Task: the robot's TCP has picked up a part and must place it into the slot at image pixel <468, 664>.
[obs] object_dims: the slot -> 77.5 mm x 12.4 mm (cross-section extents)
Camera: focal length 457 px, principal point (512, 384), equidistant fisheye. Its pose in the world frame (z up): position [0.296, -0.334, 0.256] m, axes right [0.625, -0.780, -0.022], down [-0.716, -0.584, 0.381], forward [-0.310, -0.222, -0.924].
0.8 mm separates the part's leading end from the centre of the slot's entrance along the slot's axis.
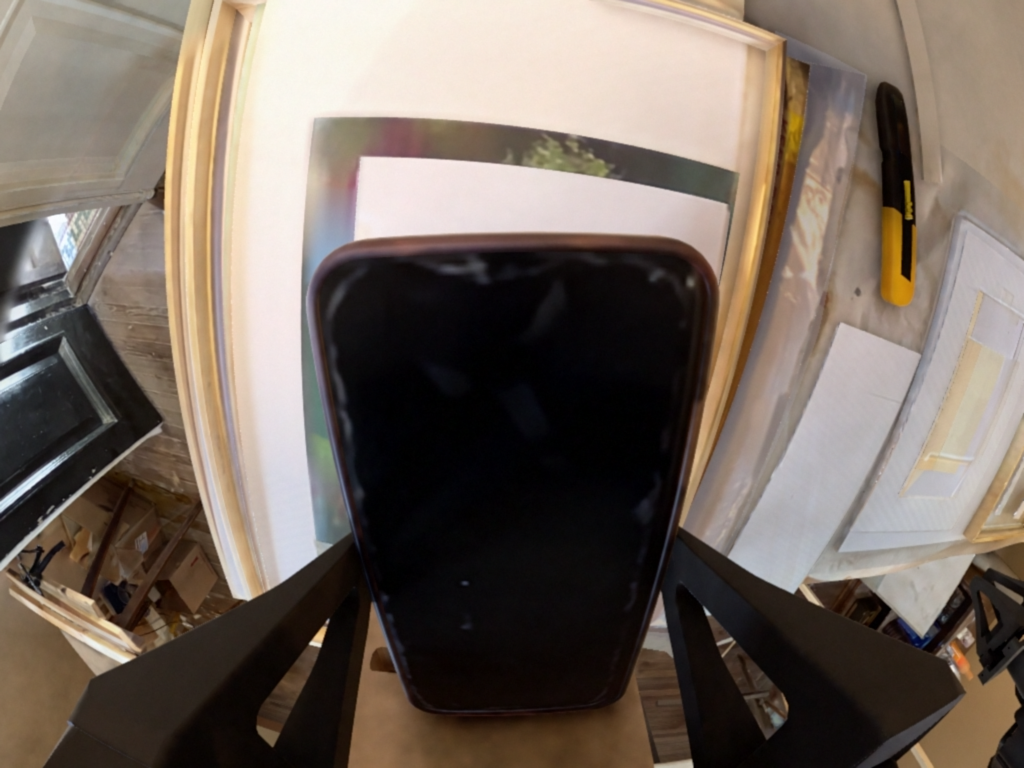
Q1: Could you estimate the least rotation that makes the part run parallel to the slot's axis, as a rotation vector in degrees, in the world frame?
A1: [-1, 1, 1]
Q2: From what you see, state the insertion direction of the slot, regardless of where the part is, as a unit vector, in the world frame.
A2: [-0.76, -0.64, 0.00]
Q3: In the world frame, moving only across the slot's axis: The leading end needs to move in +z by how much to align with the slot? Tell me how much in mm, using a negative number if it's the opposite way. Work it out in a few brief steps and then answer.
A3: Move right ≈ -16.2 mm, along [0.64, -0.76, -0.15]
Move away from the camera ≈ 21.9 mm, along [-0.09, 0.11, -0.99]
z: -16.2 × -0.15 + 21.9 × -0.99 = -19.3 mm
=> -19.3
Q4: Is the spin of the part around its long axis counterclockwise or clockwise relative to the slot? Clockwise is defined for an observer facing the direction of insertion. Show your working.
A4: Across its leading end, its midline runs from (430, 706) to (603, 700)
Matched to the slot, that would run from (430, 704) to (604, 702)
So it's rolled about 2° counterclockwise
=> counterclockwise
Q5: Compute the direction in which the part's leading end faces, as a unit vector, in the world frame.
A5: [-0.77, -0.63, -0.01]
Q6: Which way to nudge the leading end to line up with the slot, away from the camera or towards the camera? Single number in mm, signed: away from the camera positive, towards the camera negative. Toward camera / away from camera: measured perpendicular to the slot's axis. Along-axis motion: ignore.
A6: 21.9
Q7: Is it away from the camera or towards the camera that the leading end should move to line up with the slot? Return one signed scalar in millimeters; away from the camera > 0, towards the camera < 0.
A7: 21.9
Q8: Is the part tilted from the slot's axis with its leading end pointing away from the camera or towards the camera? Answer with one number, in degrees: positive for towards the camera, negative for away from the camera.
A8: -1
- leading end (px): (517, 706)
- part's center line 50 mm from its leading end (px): (517, 629)
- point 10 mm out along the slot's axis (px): (465, 650)
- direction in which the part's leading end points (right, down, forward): [0.01, 0.92, 0.39]
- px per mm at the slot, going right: 2.6
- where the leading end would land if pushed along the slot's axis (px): (517, 707)
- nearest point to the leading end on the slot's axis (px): (467, 663)
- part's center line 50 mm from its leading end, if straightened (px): (514, 627)
